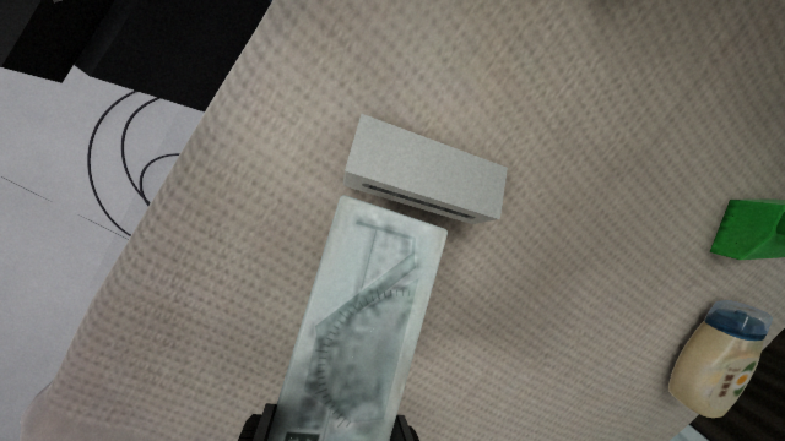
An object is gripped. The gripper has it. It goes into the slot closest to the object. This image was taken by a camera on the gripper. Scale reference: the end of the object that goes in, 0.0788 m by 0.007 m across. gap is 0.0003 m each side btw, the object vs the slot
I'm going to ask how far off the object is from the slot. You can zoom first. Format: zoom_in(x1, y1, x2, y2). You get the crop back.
zoom_in(220, 11, 650, 441)
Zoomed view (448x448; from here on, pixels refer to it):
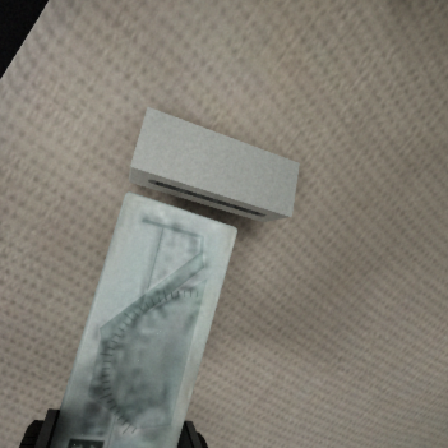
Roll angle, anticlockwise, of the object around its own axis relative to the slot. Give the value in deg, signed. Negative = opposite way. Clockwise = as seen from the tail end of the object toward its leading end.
-2
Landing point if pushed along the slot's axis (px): (189, 190)
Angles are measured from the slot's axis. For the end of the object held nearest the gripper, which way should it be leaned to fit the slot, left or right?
right
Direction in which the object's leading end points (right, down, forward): [0.29, -0.95, 0.08]
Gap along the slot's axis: 14.3 mm
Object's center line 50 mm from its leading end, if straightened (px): (167, 287)
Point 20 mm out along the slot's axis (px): (203, 226)
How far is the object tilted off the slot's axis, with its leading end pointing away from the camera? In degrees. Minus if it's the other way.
-7
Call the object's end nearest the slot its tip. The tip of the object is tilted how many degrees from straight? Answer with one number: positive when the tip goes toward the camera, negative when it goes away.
+7°
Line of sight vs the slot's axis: 73°
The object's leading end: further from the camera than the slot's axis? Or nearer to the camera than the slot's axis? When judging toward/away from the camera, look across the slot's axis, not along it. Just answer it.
Nearer
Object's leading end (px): (185, 210)
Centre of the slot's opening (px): (209, 199)
